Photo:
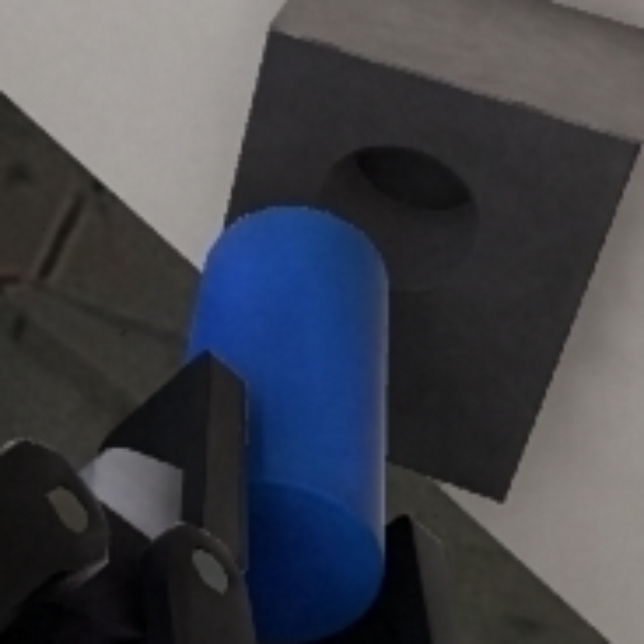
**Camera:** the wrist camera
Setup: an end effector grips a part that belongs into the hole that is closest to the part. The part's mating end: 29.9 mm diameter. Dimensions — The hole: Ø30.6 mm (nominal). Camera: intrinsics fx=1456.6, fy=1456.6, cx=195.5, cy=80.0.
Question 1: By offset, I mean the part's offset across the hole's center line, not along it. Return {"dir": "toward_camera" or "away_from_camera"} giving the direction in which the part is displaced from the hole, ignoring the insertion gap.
{"dir": "toward_camera"}
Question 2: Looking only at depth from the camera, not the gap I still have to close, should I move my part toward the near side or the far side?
Toward the far side.
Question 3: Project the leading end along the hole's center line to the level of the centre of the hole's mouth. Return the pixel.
(342, 180)
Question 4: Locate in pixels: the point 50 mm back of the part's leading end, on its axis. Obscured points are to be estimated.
(272, 511)
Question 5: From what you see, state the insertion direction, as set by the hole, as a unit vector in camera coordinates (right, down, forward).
[0.31, -0.41, 0.86]
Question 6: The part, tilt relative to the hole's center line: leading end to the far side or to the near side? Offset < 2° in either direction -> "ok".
ok
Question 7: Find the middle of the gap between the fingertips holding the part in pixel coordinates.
(270, 485)
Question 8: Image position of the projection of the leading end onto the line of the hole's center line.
(354, 326)
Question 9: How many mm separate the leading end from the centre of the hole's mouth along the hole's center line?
35 mm
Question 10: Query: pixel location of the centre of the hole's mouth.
(395, 220)
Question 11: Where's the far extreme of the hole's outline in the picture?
(367, 283)
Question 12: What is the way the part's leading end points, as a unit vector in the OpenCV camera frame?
[0.12, -0.49, 0.87]
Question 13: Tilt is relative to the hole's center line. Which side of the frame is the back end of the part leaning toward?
Right
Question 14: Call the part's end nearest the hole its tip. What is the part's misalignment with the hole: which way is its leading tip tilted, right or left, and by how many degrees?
Left, 12 degrees
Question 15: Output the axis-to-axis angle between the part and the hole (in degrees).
12°
